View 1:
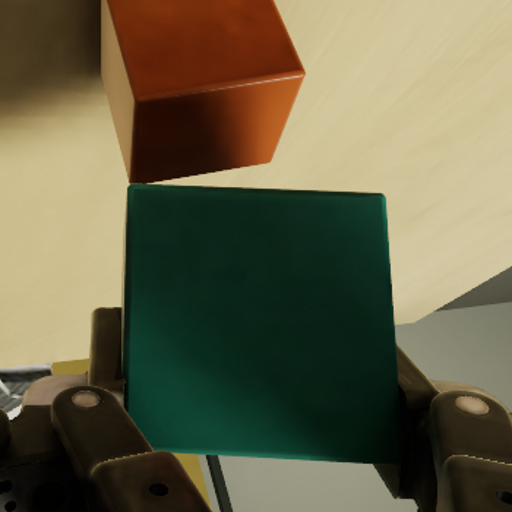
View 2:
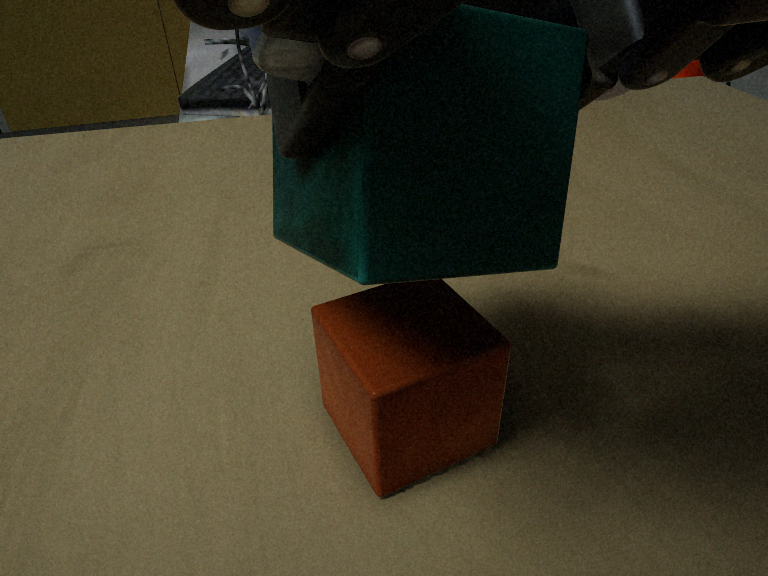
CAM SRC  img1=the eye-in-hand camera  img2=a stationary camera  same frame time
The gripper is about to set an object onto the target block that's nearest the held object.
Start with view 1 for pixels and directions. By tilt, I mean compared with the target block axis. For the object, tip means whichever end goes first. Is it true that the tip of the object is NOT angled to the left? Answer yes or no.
yes
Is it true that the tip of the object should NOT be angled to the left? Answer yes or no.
no
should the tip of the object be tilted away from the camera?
yes
